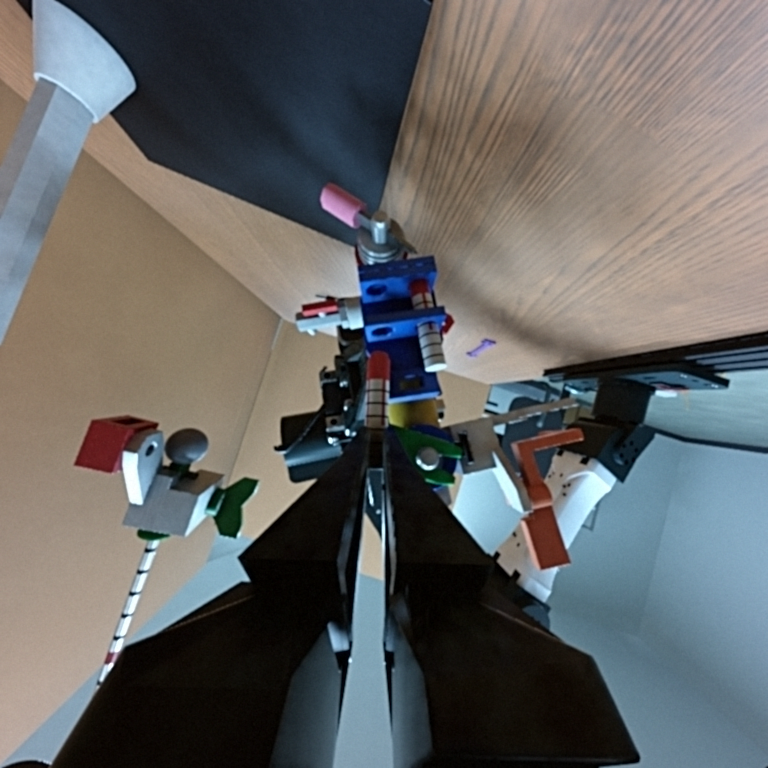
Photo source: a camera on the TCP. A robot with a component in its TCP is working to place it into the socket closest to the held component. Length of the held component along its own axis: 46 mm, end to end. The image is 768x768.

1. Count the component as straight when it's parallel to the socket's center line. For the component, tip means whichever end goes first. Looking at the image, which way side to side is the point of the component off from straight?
Right
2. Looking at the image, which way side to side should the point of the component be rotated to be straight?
Left
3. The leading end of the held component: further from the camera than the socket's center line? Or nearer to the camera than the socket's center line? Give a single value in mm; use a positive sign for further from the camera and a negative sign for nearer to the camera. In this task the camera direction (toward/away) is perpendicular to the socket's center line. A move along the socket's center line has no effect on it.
-6
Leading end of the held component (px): [379, 353]
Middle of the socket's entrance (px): [382, 331]
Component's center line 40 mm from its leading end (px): [375, 452]
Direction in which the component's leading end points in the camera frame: [0.03, -0.98, 0.21]
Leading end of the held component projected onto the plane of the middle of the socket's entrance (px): [374, 327]
